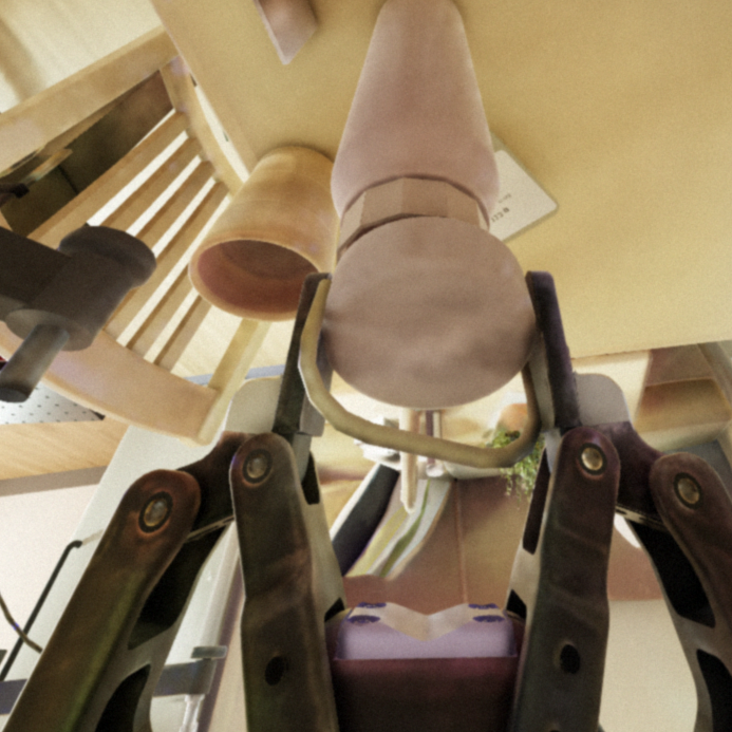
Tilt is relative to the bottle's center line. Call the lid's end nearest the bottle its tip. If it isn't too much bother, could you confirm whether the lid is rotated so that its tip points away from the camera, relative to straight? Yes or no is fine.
Yes

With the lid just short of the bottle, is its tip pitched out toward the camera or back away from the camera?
Back away from the camera

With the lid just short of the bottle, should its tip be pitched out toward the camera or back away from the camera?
Out toward the camera

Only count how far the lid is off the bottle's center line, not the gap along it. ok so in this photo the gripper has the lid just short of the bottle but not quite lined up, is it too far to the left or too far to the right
too far to the right

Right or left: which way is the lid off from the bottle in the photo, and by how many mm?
Right, 5 mm

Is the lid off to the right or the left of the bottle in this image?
The right

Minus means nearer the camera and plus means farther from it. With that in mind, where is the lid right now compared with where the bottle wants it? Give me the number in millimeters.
-3 mm

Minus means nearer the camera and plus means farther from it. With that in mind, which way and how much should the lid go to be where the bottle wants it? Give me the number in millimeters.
+3 mm
